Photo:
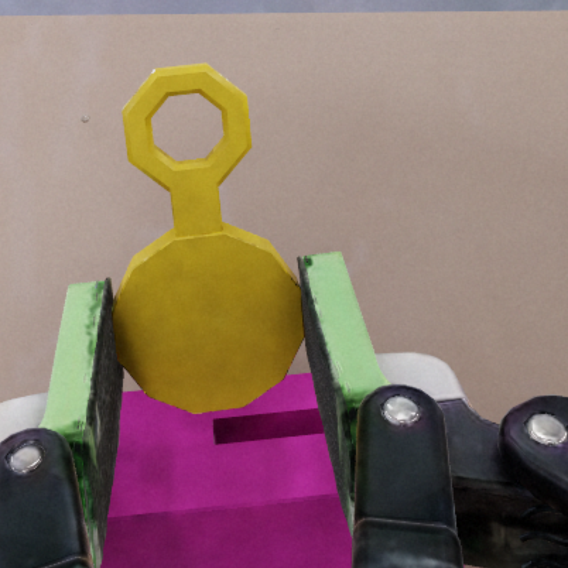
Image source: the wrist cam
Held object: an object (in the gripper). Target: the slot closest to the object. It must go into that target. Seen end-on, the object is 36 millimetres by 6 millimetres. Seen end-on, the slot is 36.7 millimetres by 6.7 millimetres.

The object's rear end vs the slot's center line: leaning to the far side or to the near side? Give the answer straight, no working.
Far side
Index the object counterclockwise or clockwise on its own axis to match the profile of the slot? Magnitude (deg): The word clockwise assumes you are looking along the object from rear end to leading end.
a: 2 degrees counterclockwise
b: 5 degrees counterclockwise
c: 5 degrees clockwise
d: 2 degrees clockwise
d
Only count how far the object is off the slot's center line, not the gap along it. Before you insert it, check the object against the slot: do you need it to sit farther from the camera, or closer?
Farther
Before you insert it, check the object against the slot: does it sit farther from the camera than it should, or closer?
Closer
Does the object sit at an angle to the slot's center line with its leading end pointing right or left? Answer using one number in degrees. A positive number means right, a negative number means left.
1
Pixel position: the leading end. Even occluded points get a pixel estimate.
[217, 402]
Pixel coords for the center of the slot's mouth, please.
[303, 422]
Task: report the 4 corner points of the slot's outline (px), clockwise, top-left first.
[212, 419], [390, 400], [398, 425], [213, 444]
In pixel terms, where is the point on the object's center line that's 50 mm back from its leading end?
[190, 158]
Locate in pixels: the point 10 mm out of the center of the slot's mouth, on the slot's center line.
[301, 382]
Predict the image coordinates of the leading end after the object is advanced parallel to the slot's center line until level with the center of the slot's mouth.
[221, 433]
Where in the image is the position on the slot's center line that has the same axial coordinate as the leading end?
[301, 390]
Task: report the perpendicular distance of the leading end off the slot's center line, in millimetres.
17 mm
